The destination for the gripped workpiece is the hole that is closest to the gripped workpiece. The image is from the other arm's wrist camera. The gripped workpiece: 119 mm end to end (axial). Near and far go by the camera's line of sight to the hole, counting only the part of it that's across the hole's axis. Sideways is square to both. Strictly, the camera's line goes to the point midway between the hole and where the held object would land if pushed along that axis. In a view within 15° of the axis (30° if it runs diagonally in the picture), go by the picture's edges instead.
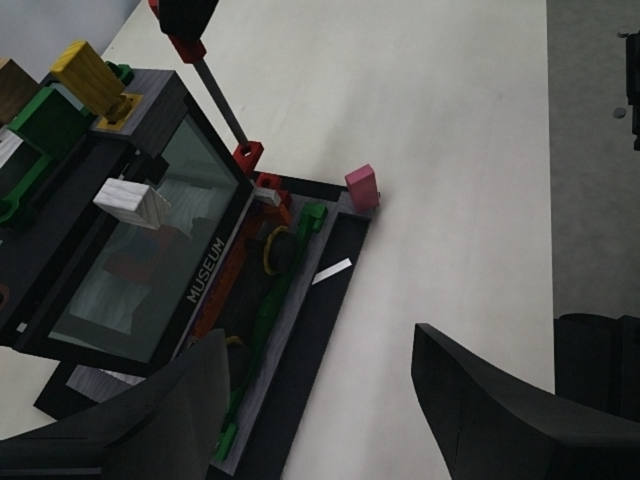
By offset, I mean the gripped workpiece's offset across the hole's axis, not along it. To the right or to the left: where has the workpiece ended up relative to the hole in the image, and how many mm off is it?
To the right, 2.3 mm
